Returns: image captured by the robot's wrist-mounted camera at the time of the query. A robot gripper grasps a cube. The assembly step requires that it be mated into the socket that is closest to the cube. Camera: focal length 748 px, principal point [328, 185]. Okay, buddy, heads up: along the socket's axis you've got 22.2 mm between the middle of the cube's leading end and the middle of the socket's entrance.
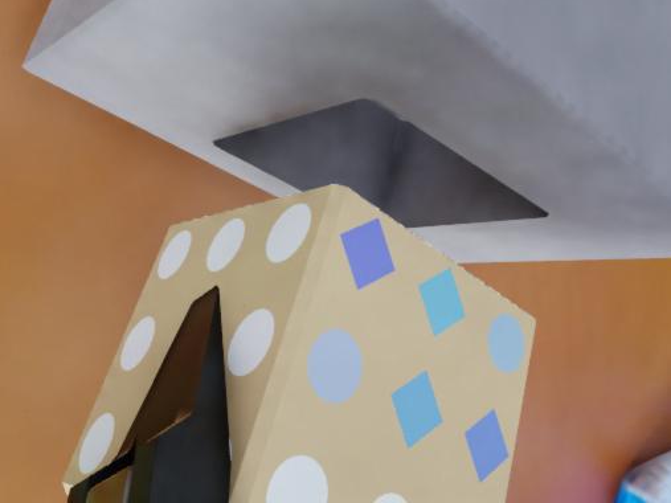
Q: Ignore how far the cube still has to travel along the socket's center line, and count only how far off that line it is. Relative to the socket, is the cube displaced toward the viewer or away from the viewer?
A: Toward the viewer

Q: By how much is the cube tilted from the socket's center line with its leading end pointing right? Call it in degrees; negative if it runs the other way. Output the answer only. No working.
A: 2.0

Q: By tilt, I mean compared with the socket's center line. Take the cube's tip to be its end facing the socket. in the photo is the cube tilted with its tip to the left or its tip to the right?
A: right

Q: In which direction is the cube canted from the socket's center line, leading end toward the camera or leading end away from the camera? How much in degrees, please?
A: away, 7.0 degrees

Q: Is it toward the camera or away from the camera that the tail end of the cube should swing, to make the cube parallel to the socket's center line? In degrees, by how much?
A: away, 7.0 degrees
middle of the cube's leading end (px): [348, 265]
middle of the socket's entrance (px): [374, 178]
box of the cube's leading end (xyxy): [170, 174, 541, 323]
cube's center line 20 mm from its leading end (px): [318, 364]
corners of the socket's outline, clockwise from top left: [207, 142], [369, 95], [554, 216], [377, 230]
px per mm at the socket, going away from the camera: 1.6
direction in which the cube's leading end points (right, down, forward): [0.28, -0.86, 0.43]
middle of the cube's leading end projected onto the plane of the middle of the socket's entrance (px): [374, 162]
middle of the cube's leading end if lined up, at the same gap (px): [349, 276]
